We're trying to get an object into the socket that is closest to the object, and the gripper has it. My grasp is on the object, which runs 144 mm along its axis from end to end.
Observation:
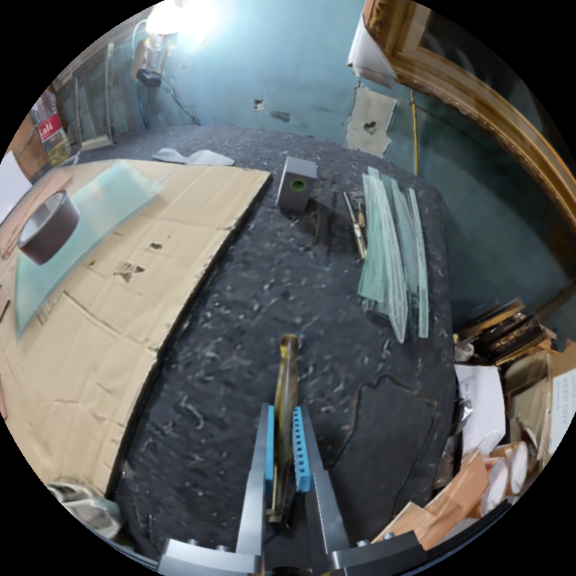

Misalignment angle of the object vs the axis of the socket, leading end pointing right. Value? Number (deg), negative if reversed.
1.0

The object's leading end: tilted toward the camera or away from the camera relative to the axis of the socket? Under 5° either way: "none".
Toward

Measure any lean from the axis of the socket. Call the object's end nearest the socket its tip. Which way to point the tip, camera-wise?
Away from the camera.
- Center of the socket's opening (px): [298, 185]
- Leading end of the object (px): [290, 333]
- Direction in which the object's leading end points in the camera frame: [0.07, -0.95, 0.30]
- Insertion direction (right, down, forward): [0.05, -0.87, 0.50]
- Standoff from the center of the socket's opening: 145.5 mm
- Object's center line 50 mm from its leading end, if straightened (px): [285, 422]
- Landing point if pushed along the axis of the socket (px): [297, 184]
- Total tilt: 12.0°
